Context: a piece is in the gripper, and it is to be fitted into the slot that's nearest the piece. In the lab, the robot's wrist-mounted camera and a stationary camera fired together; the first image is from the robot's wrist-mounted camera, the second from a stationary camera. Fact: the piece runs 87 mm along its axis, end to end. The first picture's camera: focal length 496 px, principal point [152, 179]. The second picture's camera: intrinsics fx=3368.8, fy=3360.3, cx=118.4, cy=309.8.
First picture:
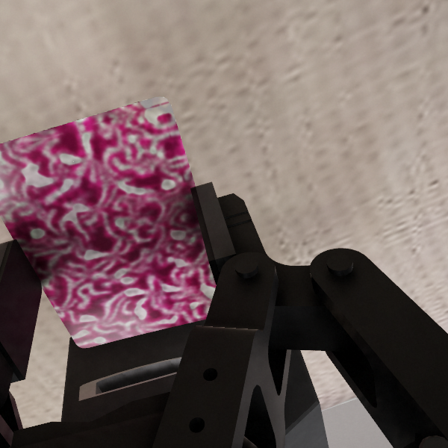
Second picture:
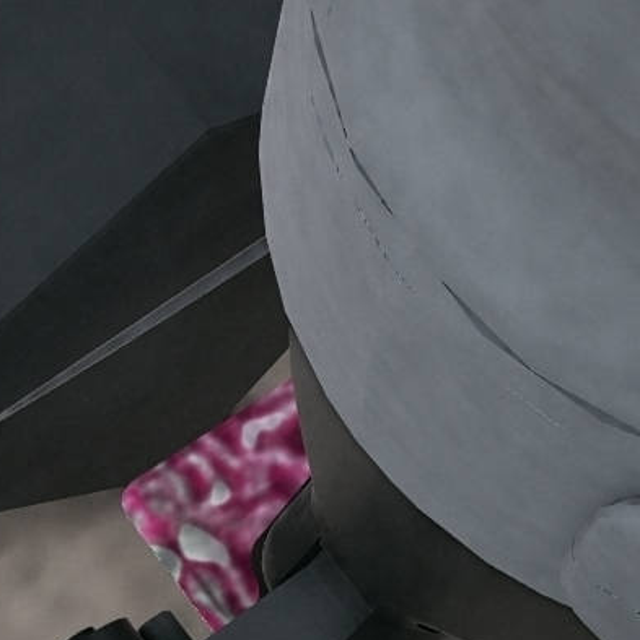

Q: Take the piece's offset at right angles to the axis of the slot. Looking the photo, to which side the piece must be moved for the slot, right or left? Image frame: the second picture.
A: Left

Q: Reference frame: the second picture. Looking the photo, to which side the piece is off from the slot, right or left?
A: Right

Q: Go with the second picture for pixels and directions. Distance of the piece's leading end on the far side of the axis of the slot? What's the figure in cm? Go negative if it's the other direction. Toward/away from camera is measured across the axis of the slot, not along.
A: 0.3

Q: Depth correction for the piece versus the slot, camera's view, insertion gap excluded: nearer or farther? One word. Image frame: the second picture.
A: nearer

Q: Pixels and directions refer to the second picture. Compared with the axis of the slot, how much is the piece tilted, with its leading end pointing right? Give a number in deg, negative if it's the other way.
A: 1

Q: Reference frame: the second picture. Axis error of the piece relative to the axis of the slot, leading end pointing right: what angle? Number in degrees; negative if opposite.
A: 1

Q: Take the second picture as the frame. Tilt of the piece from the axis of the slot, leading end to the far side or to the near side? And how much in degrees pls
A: 0°
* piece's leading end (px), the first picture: [155, 331]
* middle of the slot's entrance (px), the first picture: [176, 364]
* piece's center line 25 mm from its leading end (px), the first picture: [134, 283]
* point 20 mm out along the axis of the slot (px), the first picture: [161, 331]
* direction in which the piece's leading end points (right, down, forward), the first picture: [0.29, 0.80, 0.53]
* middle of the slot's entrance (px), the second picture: [192, 294]
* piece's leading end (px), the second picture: [279, 385]
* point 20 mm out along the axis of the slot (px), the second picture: [276, 401]
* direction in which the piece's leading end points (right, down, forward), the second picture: [-0.58, -0.76, 0.30]
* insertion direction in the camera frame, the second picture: [-0.58, -0.75, 0.30]
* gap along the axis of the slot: 1.8 cm
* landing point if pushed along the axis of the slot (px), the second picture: [206, 292]
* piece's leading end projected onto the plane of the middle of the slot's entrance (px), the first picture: [168, 360]

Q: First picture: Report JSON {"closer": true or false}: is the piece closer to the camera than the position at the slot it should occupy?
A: {"closer": false}

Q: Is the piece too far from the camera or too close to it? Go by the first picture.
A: Too far from the camera, by 3 mm.

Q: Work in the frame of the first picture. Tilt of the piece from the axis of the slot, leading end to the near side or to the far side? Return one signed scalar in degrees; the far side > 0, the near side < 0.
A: 0
